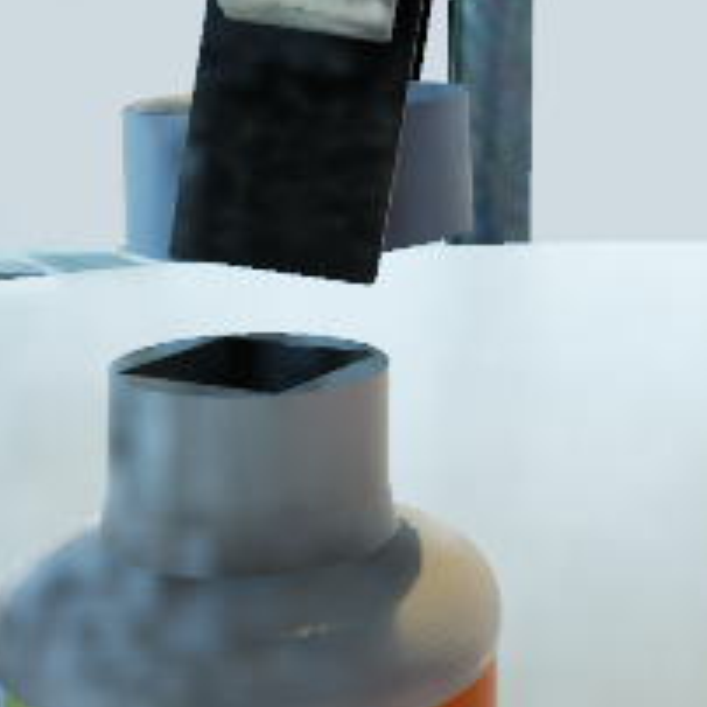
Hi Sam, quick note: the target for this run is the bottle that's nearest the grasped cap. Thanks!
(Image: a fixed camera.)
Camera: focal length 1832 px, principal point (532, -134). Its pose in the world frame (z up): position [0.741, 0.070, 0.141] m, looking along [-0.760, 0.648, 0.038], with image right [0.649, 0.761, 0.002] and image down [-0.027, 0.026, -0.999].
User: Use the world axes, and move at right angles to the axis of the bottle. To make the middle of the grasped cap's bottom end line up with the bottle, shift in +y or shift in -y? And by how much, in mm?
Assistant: -y, 7.3 mm
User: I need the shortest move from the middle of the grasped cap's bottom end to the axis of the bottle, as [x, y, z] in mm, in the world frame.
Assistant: [0.8, -7.3, 0.0]
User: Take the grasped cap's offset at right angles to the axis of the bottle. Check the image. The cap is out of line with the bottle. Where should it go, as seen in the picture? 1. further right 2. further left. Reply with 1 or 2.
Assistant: 2
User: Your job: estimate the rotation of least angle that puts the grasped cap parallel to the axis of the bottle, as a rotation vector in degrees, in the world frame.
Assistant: [-2, 2, 0]
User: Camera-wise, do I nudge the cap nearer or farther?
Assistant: nearer
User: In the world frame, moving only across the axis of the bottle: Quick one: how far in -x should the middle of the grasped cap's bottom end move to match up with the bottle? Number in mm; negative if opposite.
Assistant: -0.8
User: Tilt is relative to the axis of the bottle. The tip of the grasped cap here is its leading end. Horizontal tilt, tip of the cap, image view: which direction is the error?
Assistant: Right
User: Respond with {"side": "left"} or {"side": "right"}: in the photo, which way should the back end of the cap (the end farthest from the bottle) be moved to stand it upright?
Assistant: {"side": "right"}
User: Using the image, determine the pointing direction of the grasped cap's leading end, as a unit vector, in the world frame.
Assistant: [0.03, 0.04, -1.00]
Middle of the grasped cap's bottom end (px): (301, 232)
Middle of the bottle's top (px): (249, 362)
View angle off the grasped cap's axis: 81 degrees
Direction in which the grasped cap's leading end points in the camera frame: [0.05, 1.00, -0.04]
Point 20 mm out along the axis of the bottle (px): (251, 181)
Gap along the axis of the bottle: 13.6 mm
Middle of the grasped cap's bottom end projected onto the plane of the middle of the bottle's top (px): (300, 351)
